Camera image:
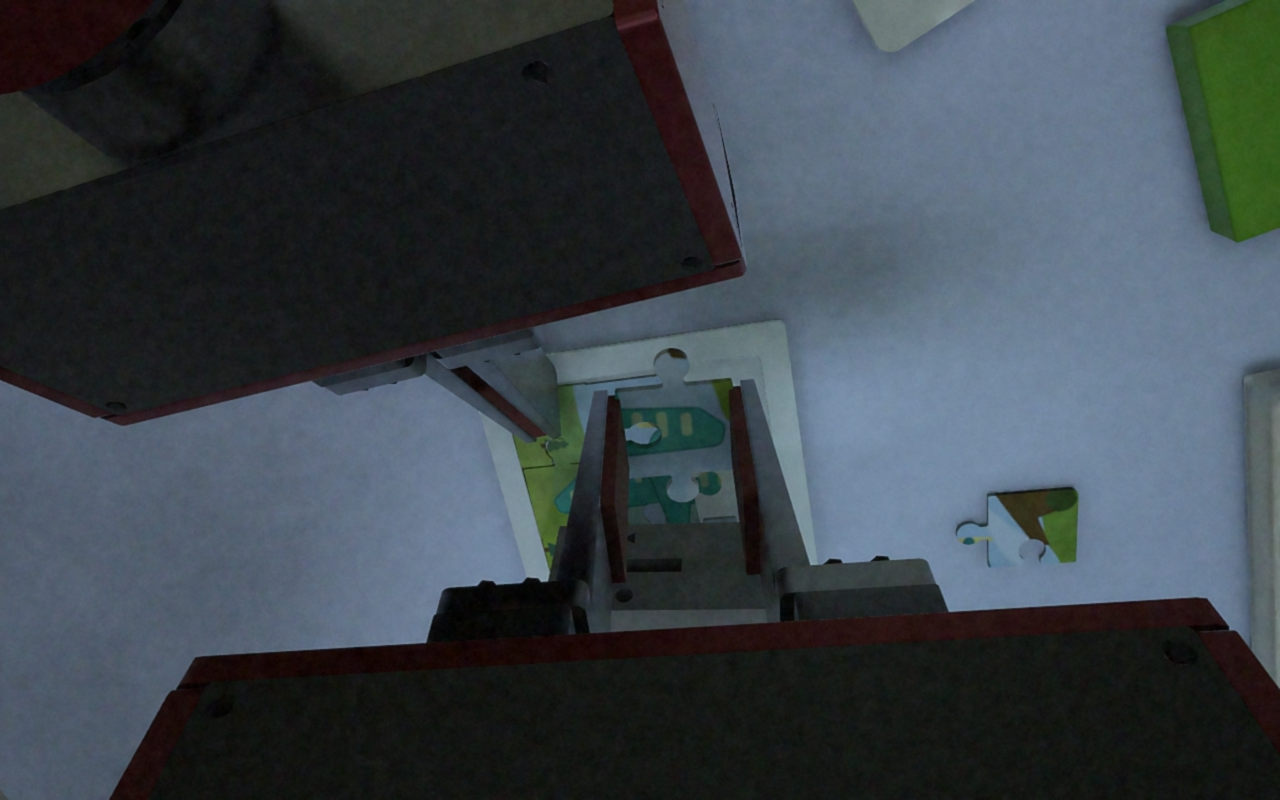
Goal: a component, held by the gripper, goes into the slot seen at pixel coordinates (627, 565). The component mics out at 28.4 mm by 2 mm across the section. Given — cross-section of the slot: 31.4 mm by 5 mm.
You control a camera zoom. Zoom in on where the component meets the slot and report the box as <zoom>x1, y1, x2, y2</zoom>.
<zoom>470, 220, 920, 670</zoom>
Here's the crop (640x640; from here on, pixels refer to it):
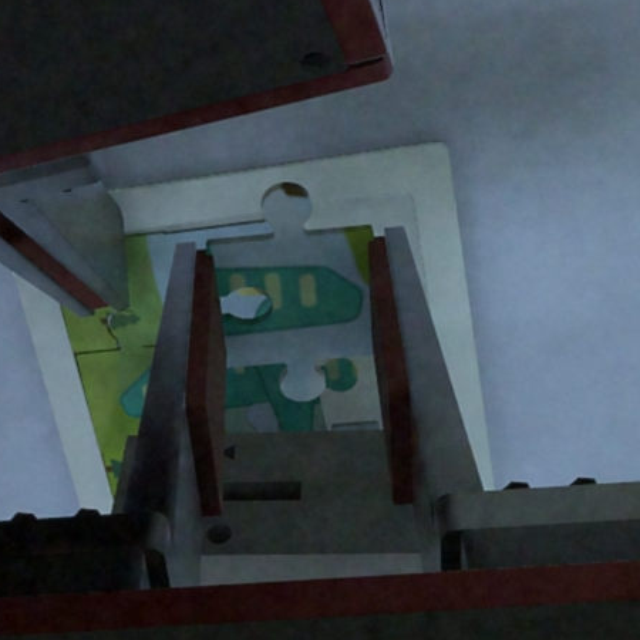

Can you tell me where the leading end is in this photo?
(303, 397)

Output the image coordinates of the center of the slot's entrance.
(224, 491)

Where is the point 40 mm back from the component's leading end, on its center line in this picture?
(288, 229)

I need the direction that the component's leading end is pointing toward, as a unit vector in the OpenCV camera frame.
[0.10, 0.78, 0.62]

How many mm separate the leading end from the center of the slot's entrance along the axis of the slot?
26.1 mm

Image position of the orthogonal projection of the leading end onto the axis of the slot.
(206, 400)

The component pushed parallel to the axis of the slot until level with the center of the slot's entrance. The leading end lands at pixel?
(315, 490)

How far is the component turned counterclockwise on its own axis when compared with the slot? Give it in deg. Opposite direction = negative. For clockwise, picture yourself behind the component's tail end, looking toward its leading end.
6

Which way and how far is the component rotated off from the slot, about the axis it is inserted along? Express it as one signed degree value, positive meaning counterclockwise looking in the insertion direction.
+6°

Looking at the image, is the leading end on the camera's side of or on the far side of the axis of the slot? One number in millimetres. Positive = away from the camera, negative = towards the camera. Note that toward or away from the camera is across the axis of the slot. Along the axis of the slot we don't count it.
-3.4

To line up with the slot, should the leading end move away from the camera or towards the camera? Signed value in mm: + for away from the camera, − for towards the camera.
3.4

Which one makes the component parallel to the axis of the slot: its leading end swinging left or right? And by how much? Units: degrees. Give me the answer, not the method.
Right, 1°

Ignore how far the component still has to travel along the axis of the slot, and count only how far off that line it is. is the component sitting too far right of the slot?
yes

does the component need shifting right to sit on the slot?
no
